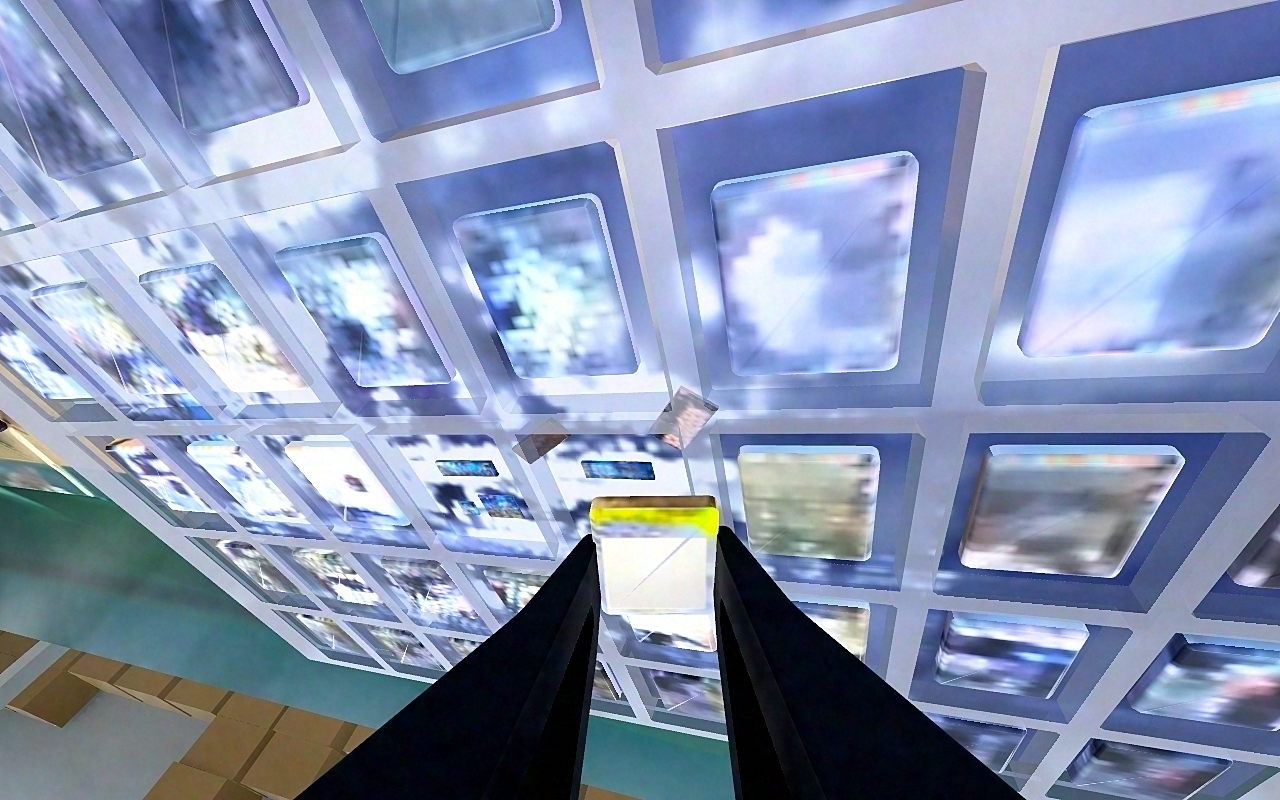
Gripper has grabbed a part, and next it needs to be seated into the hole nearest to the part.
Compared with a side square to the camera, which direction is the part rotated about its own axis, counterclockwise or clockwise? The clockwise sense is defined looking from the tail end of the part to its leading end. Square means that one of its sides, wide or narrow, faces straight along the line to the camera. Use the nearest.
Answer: counterclockwise
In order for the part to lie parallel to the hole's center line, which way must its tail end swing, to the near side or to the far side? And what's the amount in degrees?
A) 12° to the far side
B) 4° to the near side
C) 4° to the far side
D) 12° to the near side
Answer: A
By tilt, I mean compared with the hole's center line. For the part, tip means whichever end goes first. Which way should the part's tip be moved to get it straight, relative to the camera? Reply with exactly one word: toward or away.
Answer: toward
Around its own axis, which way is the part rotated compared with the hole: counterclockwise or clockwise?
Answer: clockwise
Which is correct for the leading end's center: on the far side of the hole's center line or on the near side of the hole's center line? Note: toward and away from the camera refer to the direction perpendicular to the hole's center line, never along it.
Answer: far side
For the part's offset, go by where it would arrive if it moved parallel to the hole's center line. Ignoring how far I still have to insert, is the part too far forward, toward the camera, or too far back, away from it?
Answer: It's too far back.
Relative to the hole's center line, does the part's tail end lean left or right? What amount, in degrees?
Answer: 9° right
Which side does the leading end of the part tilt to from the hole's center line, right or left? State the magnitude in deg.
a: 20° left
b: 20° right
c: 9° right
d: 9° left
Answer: d
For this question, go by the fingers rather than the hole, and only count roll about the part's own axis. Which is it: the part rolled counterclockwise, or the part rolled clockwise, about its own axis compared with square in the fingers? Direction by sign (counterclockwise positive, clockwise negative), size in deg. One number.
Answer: 1
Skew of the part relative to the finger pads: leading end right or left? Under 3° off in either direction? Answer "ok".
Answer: ok
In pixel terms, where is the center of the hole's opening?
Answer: (618, 509)
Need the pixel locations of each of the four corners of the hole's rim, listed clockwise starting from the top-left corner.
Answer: (514, 434), (678, 433), (709, 574), (575, 562)
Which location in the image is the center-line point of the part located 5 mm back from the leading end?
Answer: (656, 566)
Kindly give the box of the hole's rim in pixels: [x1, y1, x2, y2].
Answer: [514, 433, 709, 574]
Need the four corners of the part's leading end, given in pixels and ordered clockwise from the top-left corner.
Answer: (591, 494), (717, 492), (713, 598), (604, 597)
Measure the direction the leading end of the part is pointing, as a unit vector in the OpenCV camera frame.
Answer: [0.04, -0.49, 0.87]
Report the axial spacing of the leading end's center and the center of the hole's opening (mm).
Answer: 5.8
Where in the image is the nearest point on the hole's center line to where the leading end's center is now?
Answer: (611, 529)
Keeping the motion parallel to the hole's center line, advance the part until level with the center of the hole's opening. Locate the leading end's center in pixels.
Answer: (661, 528)
